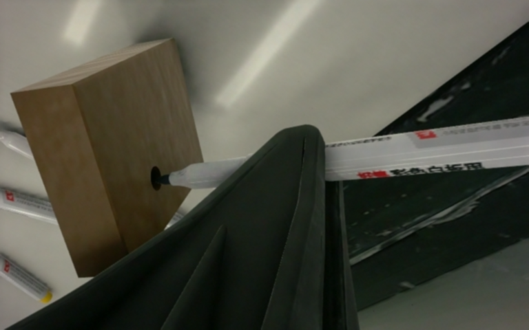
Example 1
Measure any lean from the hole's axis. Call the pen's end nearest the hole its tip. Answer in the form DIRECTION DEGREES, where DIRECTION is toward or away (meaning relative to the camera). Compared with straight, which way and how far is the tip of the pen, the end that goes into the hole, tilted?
away 14
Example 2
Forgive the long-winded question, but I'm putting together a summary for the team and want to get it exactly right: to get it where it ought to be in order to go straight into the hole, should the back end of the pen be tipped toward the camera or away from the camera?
Away
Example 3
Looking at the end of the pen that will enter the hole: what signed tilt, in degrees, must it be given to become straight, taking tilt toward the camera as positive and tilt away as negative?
14°
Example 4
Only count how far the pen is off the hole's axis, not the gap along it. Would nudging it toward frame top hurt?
No
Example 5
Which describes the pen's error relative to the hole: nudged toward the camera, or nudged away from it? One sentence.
It's nudged toward the camera.
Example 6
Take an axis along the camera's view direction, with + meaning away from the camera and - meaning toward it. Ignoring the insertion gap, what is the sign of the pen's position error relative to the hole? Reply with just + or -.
-
